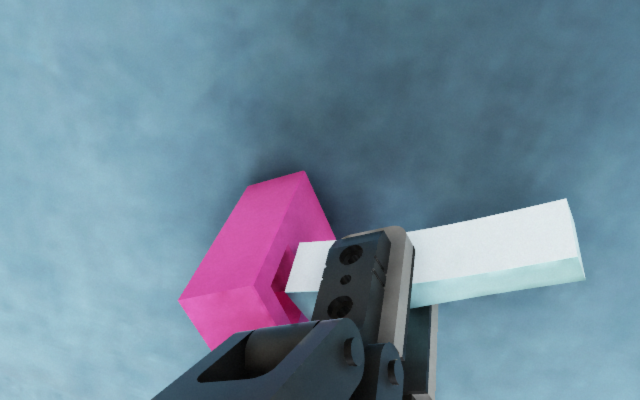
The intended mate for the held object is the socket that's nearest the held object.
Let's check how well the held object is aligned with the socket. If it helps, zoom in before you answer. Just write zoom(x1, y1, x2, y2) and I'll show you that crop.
zoom(200, 70, 530, 400)
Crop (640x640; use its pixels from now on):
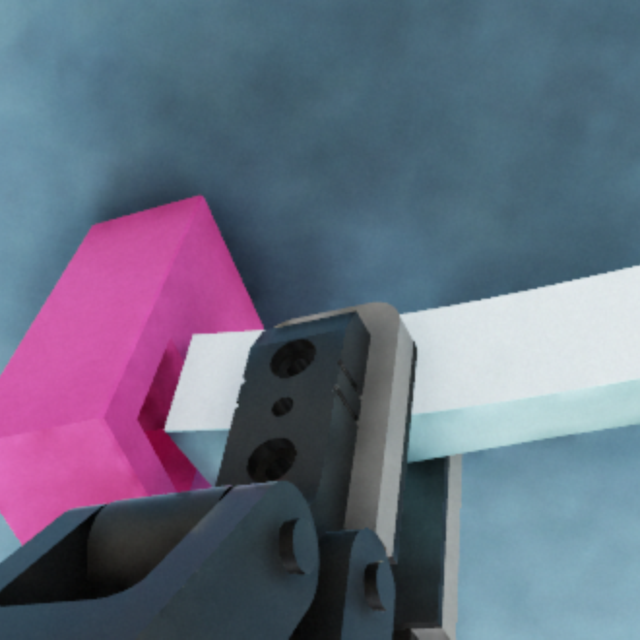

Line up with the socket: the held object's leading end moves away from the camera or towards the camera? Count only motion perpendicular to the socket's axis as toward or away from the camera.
Towards

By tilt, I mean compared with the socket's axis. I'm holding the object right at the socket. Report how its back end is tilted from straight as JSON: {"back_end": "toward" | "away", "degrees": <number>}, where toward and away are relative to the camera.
{"back_end": "toward", "degrees": 7}

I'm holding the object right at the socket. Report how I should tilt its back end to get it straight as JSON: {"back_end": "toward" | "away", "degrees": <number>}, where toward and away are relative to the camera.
{"back_end": "away", "degrees": 7}

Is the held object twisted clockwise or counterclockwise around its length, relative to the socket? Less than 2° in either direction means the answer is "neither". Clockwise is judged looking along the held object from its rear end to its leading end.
Counterclockwise

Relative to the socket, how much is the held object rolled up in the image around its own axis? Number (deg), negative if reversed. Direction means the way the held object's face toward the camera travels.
-11

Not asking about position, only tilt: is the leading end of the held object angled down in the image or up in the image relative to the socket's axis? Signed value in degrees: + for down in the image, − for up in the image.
0

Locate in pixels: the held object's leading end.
(205, 413)

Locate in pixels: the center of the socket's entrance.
(177, 418)

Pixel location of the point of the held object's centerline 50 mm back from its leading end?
(517, 354)

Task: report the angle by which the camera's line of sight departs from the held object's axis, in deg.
59°

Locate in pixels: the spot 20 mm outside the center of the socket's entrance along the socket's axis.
(299, 394)

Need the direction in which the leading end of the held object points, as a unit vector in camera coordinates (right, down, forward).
[-0.86, 0.23, 0.46]

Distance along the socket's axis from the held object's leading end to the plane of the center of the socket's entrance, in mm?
1.8 mm

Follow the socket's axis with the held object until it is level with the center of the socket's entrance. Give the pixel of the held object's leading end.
(194, 415)

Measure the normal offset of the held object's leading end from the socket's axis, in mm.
6.5 mm
